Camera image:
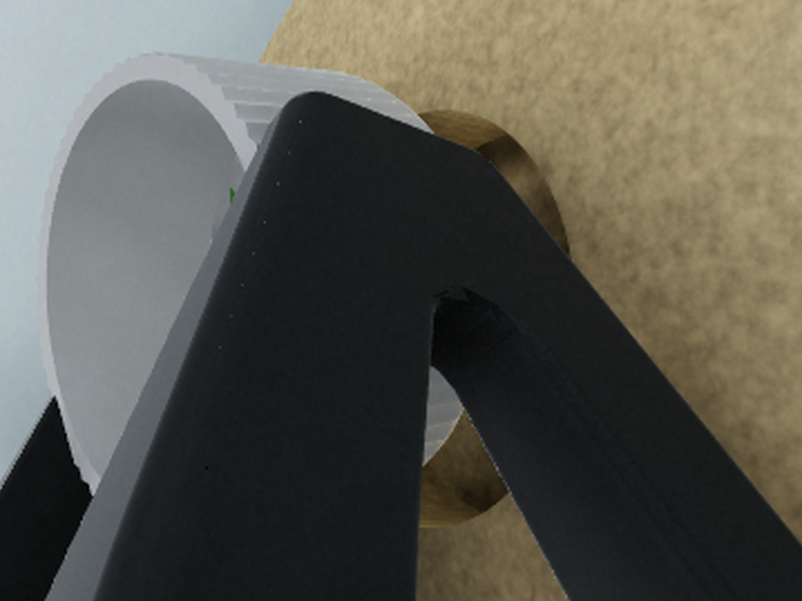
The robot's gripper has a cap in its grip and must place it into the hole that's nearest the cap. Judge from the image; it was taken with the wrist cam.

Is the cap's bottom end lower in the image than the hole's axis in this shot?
No
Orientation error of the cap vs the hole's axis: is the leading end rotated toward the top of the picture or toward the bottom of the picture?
Up
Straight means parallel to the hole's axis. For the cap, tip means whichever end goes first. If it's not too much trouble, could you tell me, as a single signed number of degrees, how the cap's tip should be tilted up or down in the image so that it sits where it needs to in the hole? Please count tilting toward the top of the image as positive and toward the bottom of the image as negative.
-8°
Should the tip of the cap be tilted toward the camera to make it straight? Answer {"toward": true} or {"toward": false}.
{"toward": true}
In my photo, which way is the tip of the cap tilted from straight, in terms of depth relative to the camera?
Away from the camera
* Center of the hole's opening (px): [416, 310]
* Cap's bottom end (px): [336, 279]
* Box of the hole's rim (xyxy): [302, 109, 574, 526]
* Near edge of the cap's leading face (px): [496, 292]
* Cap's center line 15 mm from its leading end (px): [165, 291]
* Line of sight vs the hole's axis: 50 degrees
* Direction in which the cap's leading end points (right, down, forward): [0.80, 0.03, 0.60]
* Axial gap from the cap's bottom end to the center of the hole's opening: 8.2 mm
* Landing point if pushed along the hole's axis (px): [420, 289]
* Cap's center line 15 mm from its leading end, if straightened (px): [156, 258]
